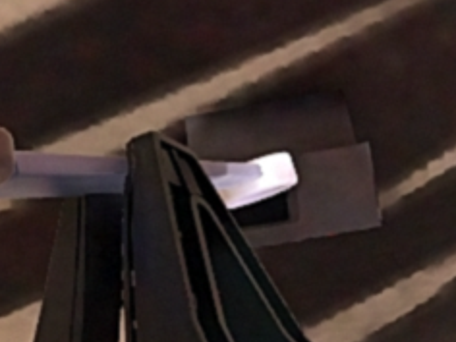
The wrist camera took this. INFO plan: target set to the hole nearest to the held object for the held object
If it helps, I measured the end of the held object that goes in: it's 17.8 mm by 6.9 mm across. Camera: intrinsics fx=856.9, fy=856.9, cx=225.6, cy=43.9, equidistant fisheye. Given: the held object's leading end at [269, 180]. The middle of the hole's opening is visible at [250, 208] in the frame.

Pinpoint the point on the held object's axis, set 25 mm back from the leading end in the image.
[227, 181]
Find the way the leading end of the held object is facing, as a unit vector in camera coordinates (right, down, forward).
[0.38, 0.14, 0.91]
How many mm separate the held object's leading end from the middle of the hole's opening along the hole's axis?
Unclear from nearly end-on: probably 9 to 31 mm. A look from the side would settle it.
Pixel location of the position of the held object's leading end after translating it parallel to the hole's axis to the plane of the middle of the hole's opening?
[269, 184]
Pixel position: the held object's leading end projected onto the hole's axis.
[249, 207]
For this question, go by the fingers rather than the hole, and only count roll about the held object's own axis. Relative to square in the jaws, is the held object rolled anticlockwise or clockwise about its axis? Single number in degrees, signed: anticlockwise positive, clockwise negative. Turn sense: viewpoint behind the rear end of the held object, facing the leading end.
-1
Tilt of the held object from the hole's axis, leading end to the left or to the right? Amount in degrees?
20 deg right
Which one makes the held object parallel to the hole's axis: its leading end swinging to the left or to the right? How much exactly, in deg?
20 deg left
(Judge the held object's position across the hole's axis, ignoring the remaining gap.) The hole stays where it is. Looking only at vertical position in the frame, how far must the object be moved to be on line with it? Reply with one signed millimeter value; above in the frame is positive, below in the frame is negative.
-6.0 mm
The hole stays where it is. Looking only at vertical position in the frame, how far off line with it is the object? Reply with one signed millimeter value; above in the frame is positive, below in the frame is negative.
+6.0 mm
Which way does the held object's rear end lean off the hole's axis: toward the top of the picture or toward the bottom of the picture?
Down
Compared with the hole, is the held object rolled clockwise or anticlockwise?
Anticlockwise
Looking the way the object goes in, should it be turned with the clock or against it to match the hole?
With it
